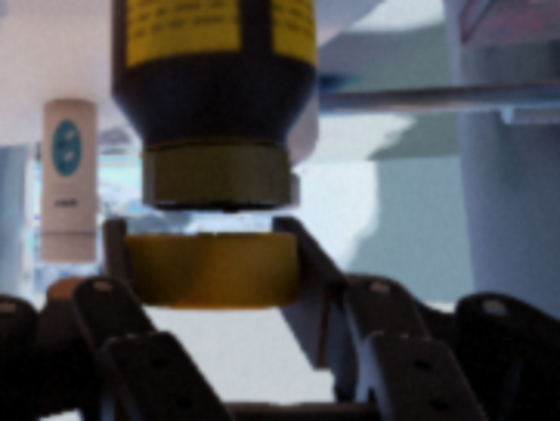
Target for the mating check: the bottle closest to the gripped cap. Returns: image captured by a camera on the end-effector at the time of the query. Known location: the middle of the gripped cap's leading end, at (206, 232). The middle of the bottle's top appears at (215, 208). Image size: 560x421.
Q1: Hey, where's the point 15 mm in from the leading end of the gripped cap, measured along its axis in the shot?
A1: (208, 294)
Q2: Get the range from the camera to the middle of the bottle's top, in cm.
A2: 15.8 cm
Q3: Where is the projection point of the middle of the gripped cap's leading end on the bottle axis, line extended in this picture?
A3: (216, 232)
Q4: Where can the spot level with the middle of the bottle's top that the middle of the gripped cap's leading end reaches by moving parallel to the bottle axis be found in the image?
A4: (205, 208)
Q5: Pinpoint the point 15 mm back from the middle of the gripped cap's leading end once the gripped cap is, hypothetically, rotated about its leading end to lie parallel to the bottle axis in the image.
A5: (208, 295)
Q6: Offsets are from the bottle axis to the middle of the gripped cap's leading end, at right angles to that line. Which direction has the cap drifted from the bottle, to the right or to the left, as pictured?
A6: It has drifted to the left.
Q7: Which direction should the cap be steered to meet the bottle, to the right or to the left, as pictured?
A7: It should be steered to the right.
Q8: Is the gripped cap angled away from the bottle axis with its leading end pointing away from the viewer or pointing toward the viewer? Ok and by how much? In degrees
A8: toward, 3 deg
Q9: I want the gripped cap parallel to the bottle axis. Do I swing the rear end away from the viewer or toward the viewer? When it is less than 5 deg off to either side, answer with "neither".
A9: neither
